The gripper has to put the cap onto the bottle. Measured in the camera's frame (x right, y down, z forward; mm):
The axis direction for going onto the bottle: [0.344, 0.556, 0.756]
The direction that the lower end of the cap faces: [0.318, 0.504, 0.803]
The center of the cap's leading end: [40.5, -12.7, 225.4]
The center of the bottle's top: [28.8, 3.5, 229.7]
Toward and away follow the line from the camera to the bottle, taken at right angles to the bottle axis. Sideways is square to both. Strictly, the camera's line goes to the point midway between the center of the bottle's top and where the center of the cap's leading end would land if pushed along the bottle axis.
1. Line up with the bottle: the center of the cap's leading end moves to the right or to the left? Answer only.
Left

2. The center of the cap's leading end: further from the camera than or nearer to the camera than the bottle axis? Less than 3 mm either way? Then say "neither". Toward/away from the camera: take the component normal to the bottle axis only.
Further

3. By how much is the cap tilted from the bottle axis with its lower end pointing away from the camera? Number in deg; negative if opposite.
4

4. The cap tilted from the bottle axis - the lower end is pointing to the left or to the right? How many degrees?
Left, 1 degree
